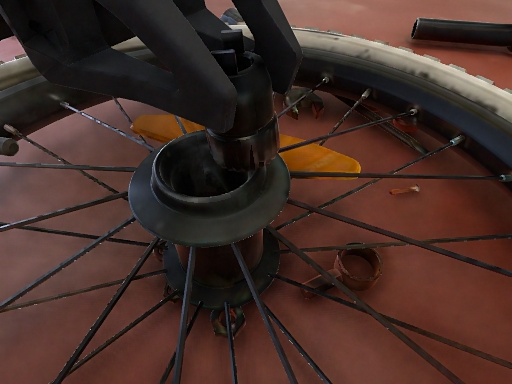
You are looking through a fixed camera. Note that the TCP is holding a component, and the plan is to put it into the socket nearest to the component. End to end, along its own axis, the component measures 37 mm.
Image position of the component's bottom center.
[246, 151]
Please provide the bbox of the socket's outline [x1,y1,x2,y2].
[157, 130, 256, 196]
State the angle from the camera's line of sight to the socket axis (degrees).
49°
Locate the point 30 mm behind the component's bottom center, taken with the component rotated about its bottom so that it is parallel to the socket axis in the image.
[243, 66]
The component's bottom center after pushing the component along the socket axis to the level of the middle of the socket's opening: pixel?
[246, 158]
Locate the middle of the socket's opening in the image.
[207, 159]
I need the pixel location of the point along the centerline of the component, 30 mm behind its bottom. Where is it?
[231, 66]
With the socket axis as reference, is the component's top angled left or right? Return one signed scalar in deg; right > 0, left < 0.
-6
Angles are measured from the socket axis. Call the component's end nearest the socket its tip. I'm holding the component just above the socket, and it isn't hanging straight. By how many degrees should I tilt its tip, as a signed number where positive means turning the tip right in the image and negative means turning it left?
-6°
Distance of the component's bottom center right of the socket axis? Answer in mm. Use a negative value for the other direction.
13.5
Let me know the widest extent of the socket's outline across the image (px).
99 px
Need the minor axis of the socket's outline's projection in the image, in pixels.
64 px
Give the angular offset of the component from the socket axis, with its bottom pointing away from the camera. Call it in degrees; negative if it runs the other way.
-1
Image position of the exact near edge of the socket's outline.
[208, 196]
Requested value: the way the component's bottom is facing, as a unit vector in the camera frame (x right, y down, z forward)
[0.11, 0.68, 0.72]
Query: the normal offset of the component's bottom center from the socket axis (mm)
13.5 mm
